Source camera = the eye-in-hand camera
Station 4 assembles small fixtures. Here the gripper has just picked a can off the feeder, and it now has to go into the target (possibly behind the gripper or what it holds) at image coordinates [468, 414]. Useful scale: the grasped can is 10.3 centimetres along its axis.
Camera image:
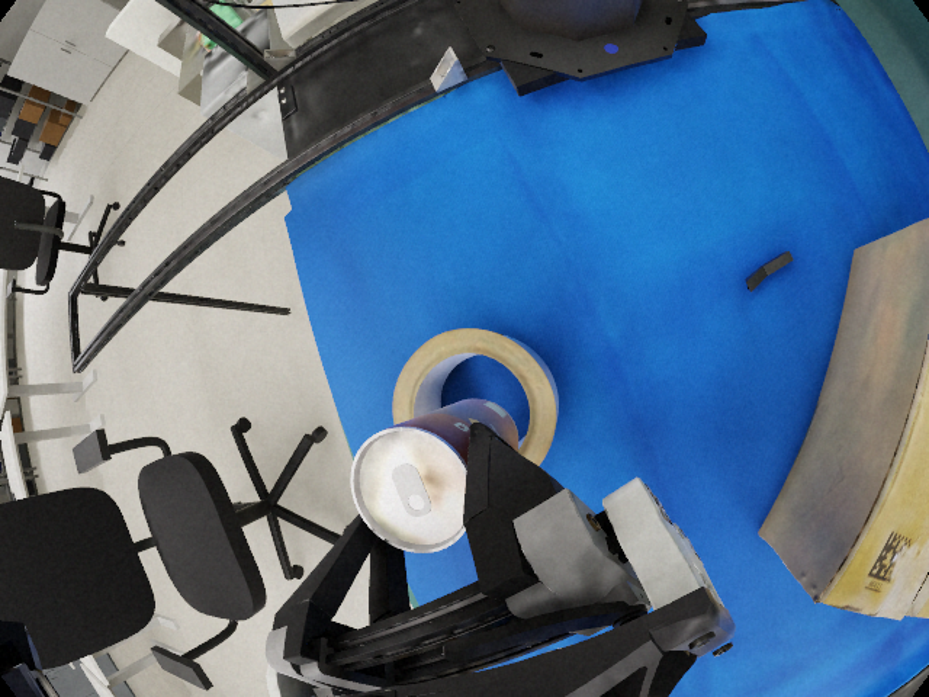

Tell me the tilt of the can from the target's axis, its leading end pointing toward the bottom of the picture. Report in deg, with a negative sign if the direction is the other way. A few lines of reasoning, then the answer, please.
Leading end at (478, 438)
50 mm back along its center line: (452, 459)
If it were straight, that would be at (454, 460)
The difference has a component of 1.2 px toward the top of the picture
At about 1.91 px/mm, that's 1.2 / 1.91 = 0.6 mm
Its tail end leans asin(0.6 / 50) = 1° that way, so its leading end points toward the bottom of the picture
Answer: +1

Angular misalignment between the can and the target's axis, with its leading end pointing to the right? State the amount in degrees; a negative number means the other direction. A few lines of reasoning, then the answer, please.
Leading end at (478, 438)
50 mm back along its center line: (452, 459)
If it were straight, that would be at (454, 460)
The difference has a component of 1.6 px to the left
At about 1.92 px/mm, that's 1.6 / 1.92 = 0.8 mm
Its tail end leans asin(0.8 / 50) = 1° that way, so its leading end points to the right
Answer: +1

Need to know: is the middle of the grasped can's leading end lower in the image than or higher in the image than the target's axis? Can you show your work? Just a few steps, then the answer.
Leading end at (478, 438), target at (468, 414)
Gap along the axis ≈ 4.3 mm
Pushed straight in, it lands at (480, 437)
Its miss has a component of 22.2 px toward the bottom of the picture
Scale that way ≈ 1.55 px/mm
Offset = 22.2 / 1.55 = 14.3 mm
Answer: Lower

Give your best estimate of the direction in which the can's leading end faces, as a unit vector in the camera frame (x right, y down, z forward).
[0.29, 0.02, 0.96]
